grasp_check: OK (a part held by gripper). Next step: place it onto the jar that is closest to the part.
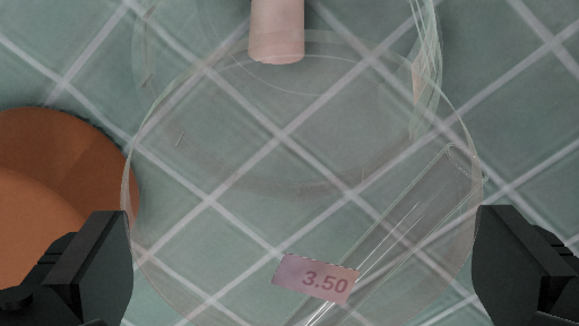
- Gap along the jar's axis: 20.2 mm
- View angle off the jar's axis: 27°
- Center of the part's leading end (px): (301, 196)
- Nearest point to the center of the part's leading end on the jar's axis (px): (270, 121)
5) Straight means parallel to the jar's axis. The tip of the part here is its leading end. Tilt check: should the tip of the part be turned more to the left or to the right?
right
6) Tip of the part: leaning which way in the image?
Left
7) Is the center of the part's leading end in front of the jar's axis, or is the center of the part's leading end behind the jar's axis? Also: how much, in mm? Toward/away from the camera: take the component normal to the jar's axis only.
18.6 mm behind
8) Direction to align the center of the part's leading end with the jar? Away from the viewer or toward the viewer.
Toward
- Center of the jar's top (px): (282, 82)
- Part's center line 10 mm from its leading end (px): (302, 219)
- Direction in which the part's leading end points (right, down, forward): [-0.02, -0.47, 0.88]
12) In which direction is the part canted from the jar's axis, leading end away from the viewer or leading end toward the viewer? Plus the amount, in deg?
7° away
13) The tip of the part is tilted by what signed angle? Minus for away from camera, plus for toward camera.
-7°
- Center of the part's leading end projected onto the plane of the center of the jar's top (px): (309, 152)
